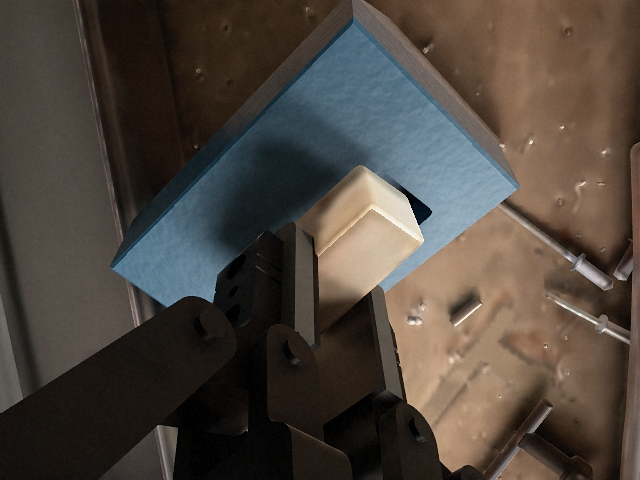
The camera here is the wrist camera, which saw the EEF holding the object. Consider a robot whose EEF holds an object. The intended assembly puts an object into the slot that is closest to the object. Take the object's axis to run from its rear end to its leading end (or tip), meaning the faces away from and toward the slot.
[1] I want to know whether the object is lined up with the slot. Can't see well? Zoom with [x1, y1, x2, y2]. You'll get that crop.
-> [100, 0, 490, 390]
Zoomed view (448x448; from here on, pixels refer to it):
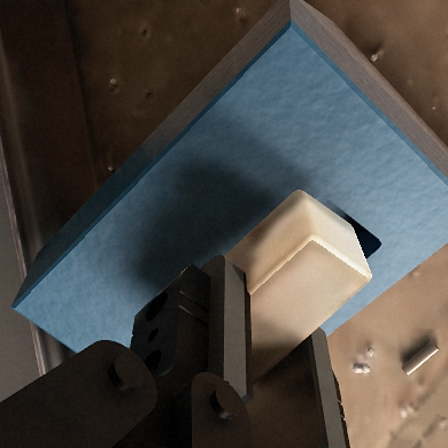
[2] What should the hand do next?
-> Swing the object's rear end 6° left, pivoting on its leading end. Shift the object 6.1 mm right and 9.8 mm farther from the camera. Then push it straight in.
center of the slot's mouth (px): (259, 299)
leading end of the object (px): (232, 293)
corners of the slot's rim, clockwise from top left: (143, 347), (323, 189), (385, 246), (204, 392)
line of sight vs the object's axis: 35°
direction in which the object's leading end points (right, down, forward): [-0.09, -0.55, 0.83]
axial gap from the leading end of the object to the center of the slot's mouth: 12.6 mm
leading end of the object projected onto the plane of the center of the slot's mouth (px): (235, 263)
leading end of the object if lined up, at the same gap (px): (258, 330)
